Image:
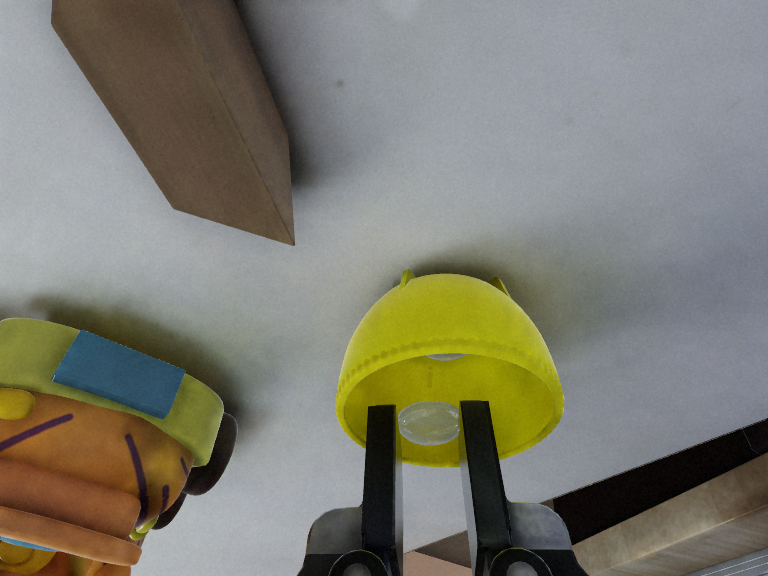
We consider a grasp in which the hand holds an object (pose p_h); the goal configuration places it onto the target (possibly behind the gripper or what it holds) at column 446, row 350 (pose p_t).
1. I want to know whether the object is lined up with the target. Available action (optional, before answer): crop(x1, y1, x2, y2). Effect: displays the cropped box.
crop(380, 310, 540, 470)
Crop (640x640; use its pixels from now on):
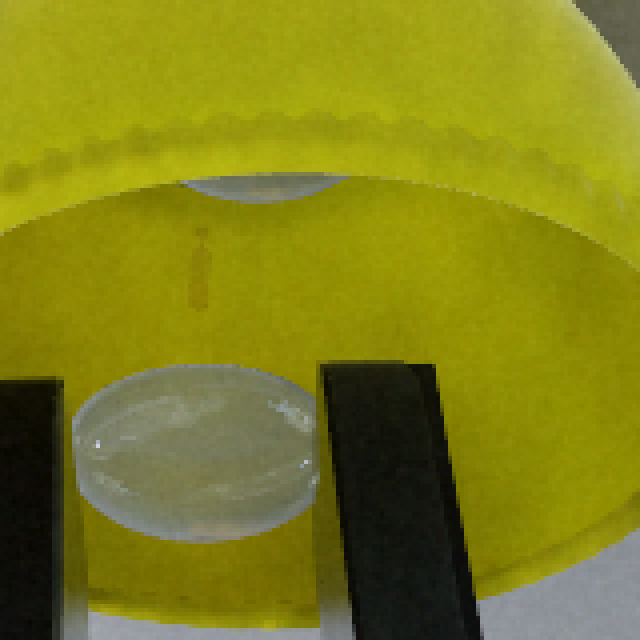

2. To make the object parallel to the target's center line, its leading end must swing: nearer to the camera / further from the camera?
further

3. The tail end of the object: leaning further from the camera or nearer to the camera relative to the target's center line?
further

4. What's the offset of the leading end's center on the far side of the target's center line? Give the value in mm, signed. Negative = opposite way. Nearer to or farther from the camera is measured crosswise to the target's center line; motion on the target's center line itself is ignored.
4.0

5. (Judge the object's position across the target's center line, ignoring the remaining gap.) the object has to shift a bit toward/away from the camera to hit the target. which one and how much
toward, 4.0 mm
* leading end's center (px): [201, 415]
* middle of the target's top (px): [265, 160]
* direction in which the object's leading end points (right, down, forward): [0.02, -0.78, 0.63]
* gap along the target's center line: 18.9 mm
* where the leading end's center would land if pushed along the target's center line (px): [192, 195]
